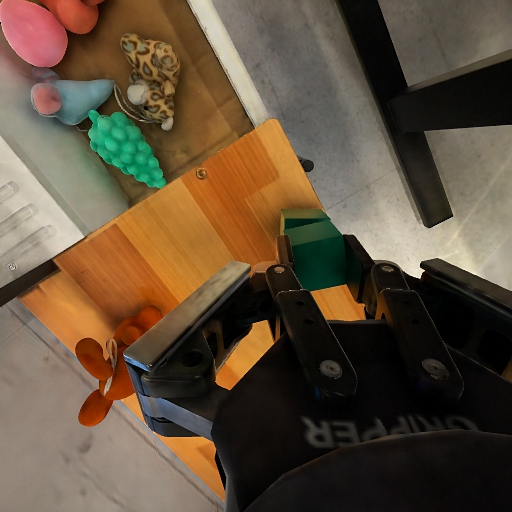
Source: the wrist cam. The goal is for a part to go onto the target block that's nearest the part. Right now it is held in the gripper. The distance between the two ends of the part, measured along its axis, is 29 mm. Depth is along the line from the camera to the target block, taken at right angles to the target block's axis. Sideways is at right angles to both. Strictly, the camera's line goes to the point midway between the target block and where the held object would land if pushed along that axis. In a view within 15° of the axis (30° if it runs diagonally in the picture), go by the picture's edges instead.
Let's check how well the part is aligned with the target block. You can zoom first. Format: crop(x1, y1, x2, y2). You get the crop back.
crop(250, 200, 350, 300)
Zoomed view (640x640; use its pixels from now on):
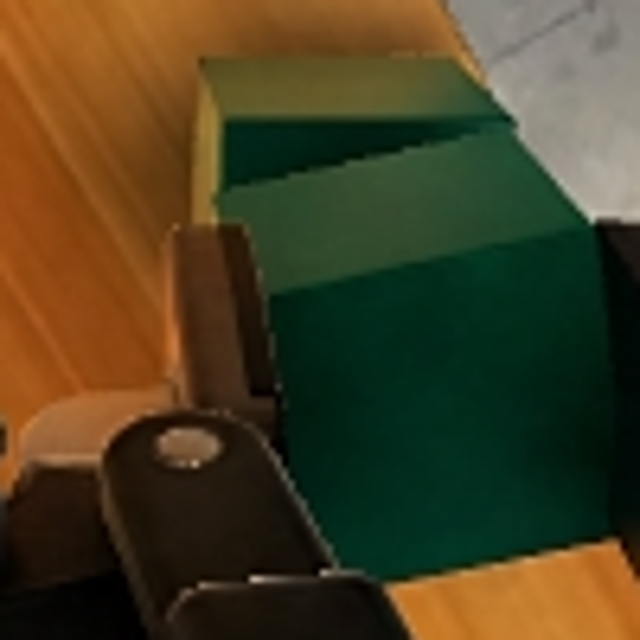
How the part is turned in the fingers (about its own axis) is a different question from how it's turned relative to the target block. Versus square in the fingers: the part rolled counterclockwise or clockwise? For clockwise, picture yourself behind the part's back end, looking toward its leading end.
Counterclockwise
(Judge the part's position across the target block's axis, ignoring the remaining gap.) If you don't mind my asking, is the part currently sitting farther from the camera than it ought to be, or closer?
farther
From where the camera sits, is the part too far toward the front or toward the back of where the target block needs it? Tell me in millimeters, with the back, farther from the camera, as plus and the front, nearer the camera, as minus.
+2 mm
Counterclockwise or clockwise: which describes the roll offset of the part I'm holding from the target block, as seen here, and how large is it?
Counterclockwise, 13°.
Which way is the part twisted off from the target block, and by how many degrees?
Counterclockwise, 13°
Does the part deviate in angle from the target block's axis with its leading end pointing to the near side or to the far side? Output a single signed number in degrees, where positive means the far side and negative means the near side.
-1
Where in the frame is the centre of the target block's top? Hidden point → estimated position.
(360, 261)
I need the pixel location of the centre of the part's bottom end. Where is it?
(382, 298)
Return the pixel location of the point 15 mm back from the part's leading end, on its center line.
(411, 358)
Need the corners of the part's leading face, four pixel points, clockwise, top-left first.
(208, 192), (511, 124), (549, 400), (263, 459)
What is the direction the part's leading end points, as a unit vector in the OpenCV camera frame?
[0.00, -0.39, 0.92]
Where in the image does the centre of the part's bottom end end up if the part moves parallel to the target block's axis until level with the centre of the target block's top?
(370, 274)
